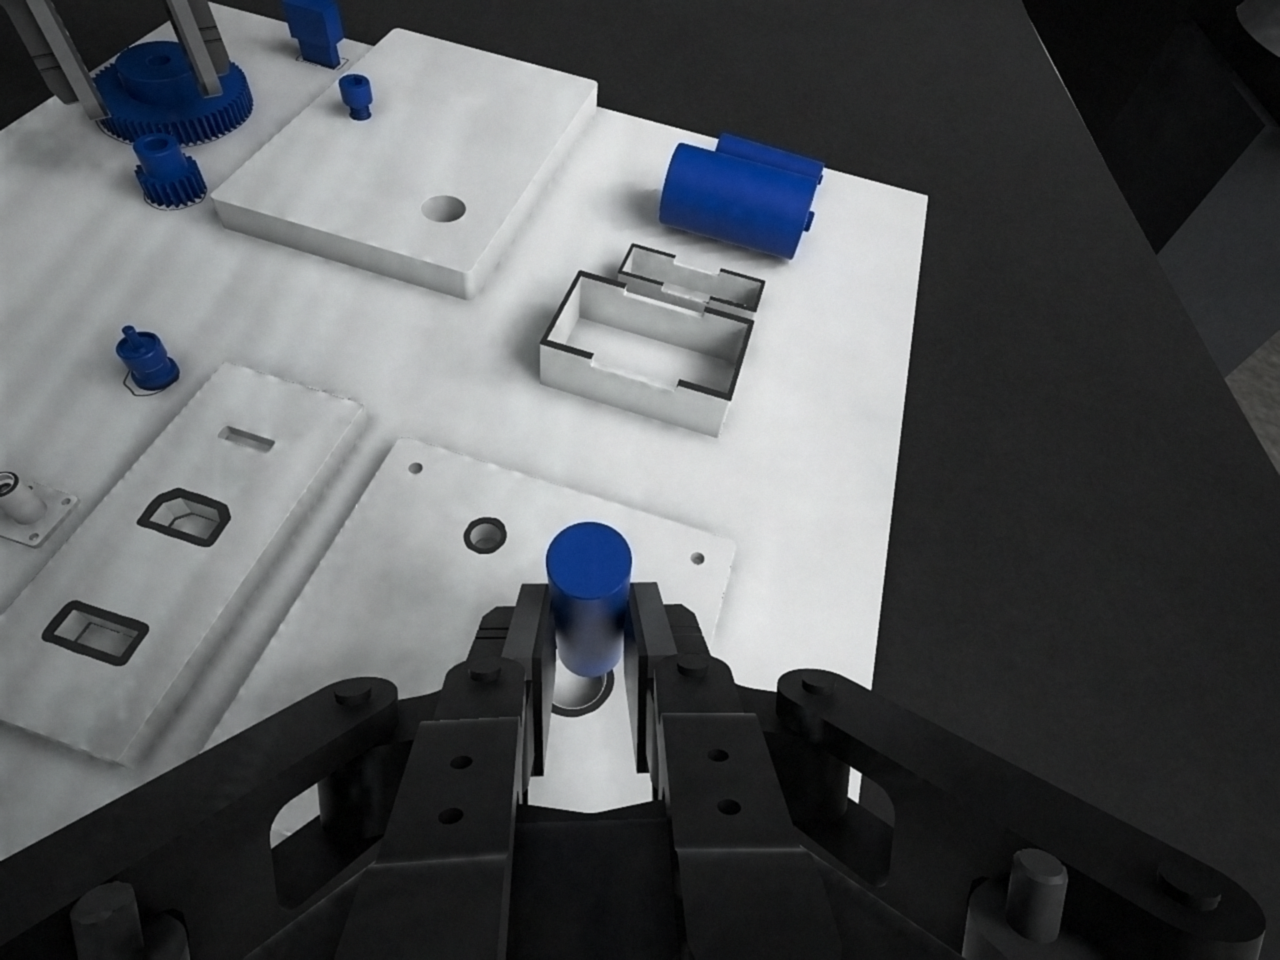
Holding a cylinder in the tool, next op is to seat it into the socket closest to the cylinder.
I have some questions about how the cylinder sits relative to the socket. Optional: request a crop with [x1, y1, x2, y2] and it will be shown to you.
[440, 440, 710, 710]
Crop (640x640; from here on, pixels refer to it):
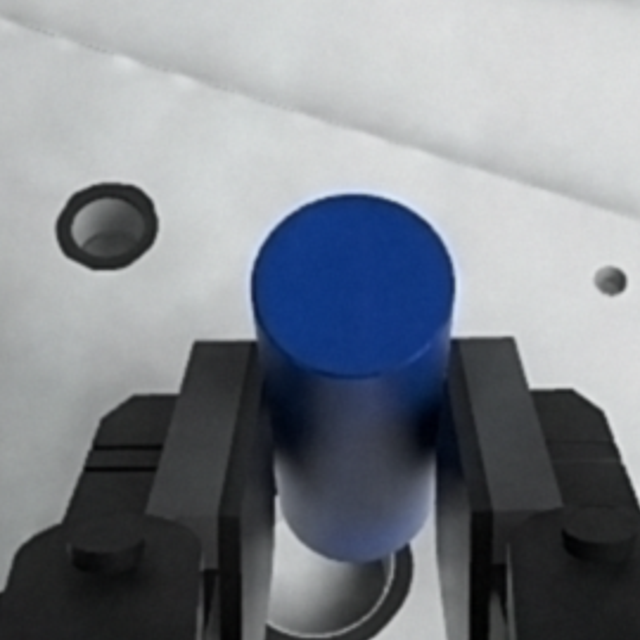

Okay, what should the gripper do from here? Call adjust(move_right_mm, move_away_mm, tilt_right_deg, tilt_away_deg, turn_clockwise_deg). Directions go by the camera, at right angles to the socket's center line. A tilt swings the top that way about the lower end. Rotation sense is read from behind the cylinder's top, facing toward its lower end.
adjust(-3.5, -1.0, 3, 3, 0)

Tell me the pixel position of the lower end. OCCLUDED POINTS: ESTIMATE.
(356, 486)

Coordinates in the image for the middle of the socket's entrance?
(315, 559)

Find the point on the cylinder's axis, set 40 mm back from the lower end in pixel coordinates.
(354, 328)

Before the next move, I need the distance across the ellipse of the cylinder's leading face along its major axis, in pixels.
157 px

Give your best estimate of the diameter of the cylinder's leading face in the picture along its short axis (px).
151 px

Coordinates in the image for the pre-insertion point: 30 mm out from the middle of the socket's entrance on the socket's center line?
(325, 453)

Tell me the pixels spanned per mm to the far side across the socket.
8.8

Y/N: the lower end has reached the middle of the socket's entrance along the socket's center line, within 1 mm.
no

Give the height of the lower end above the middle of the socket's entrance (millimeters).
19.9 mm

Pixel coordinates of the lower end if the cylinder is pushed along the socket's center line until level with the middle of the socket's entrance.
(347, 553)
